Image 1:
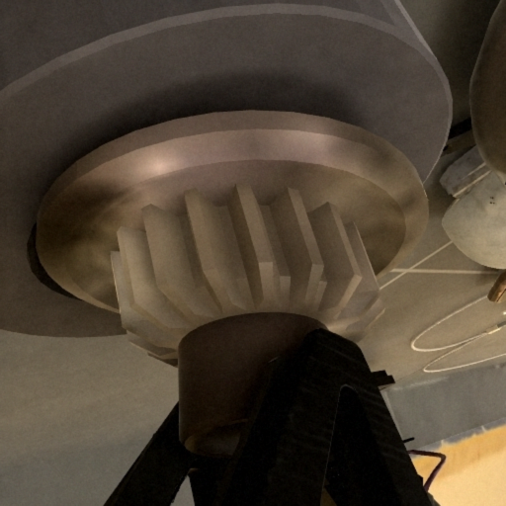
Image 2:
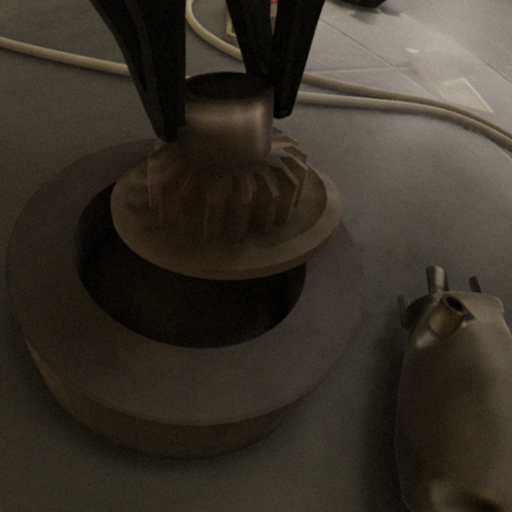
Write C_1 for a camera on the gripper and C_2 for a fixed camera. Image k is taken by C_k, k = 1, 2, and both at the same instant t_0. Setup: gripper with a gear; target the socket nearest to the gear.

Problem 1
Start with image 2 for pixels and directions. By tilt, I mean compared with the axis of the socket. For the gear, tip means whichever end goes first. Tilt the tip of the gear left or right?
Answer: Left
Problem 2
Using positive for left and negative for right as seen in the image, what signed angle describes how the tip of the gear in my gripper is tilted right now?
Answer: -10°
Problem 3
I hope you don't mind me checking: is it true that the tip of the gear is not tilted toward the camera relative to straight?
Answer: No
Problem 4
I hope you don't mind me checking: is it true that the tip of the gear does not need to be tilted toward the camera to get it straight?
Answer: Yes
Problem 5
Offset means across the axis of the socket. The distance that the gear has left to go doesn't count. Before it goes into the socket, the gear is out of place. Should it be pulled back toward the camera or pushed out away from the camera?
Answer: Pulled back
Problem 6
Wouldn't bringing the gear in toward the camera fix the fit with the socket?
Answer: Yes
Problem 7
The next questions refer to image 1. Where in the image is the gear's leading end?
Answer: [235, 230]
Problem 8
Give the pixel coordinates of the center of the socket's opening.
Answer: [206, 229]
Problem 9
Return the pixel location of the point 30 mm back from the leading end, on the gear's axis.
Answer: [249, 360]
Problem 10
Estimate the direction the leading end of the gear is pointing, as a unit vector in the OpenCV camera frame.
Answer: [-0.11, -0.87, 0.48]
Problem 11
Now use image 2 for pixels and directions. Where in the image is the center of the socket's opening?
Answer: [190, 243]
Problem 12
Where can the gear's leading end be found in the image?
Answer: [224, 204]
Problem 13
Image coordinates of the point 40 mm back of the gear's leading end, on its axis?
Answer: [222, 99]
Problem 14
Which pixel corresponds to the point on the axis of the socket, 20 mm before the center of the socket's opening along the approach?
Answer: [196, 202]
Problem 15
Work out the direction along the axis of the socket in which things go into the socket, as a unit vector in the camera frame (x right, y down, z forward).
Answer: [-0.13, 0.75, 0.65]
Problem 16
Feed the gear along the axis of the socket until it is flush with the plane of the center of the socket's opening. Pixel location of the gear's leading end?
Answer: [220, 223]
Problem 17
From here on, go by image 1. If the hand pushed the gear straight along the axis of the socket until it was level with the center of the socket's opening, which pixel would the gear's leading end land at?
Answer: [221, 193]
